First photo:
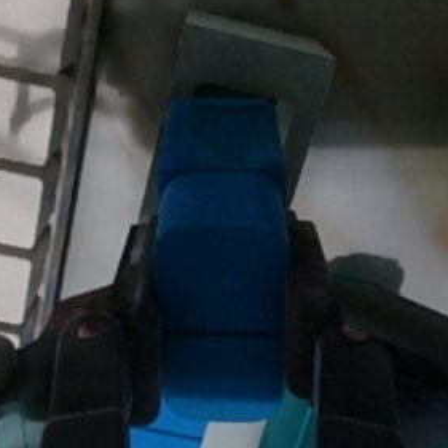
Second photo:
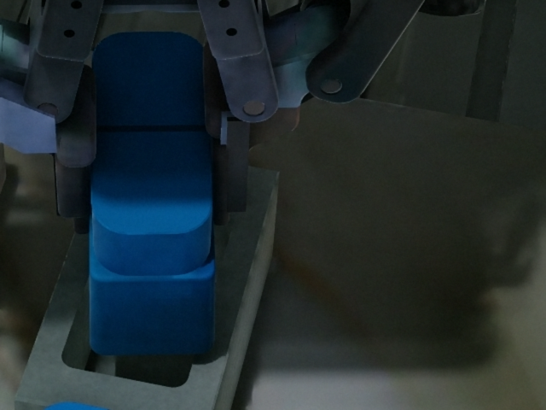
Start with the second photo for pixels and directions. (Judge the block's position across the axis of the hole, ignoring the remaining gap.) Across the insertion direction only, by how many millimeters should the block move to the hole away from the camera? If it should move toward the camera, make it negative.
-3 mm

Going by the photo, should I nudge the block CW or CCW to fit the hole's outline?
Nudge it 15° CW.

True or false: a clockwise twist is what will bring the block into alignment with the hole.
True

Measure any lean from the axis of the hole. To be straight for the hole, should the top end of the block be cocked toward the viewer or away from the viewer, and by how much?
Away from the viewer, 9°

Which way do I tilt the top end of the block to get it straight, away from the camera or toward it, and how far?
Away from the camera, 9 degrees
